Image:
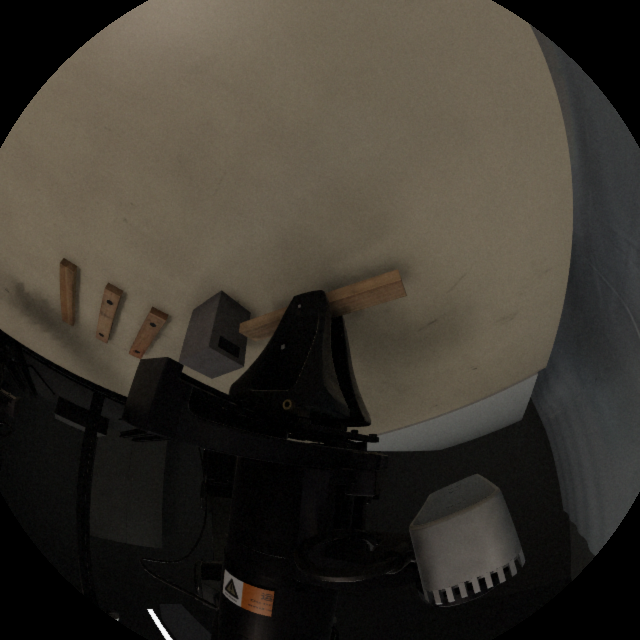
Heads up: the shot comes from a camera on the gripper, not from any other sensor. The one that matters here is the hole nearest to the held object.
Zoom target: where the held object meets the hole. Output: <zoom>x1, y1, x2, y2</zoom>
<zoom>190, 290, 290, 390</zoom>
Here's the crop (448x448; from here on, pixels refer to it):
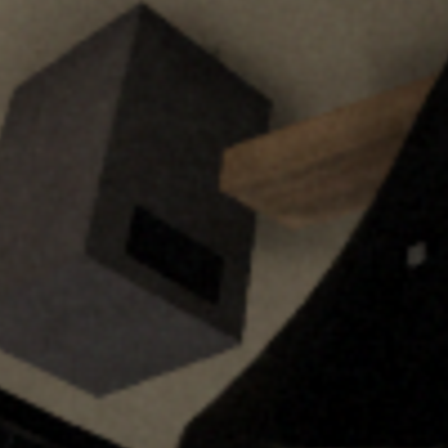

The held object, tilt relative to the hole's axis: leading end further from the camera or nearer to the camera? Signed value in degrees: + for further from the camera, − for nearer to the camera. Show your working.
Leading end at [258, 191]
20 mm back along its center line: [358, 158]
If it were straight, that would be at [353, 146]
The difference has a component of 0.8 px further from the camera
At about 3.66 px/mm, that's 0.8 / 3.66 = 0.2 mm
Its tail end leans asin(0.2 / 20) = 1° that way, so its leading end points nearer to the camera
Answer: -1

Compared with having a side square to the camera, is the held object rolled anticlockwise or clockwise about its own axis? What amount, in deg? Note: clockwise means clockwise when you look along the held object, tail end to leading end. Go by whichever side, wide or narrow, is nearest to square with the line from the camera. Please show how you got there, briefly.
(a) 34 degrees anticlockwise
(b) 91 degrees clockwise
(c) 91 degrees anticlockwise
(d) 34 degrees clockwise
Across its leading end, its midline runs from [257, 212] to [260, 171]
Square to the camera, that would run from [265, 213] to [251, 170]
So it's rolled about 34° clockwise
Answer: d

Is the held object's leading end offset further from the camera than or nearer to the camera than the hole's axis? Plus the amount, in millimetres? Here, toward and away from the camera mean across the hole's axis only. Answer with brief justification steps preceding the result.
Leading end at [258, 191], hole at [176, 256]
Gap along the axis ≈ 14.1 mm
Pushed straight in, it lands at [199, 220]
Its miss has a component of 35.9 px further from the camera
Scale that way ≈ 4.1 px/mm
Offset = 35.9 / 4.1 = 8.8 mm
Answer: 8.8 mm further

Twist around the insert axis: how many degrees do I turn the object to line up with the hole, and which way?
7°, clockwise

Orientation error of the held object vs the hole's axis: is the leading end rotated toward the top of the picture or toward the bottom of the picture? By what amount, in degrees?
6 degrees up

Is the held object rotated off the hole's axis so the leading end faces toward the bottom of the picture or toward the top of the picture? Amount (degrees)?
6 degrees up

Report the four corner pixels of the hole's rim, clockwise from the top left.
[134, 203], [224, 258], [218, 307], [125, 253]

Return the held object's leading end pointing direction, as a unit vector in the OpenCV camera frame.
[-0.89, 0.27, 0.36]

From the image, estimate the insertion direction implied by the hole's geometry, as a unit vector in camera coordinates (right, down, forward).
[-0.85, 0.36, 0.38]
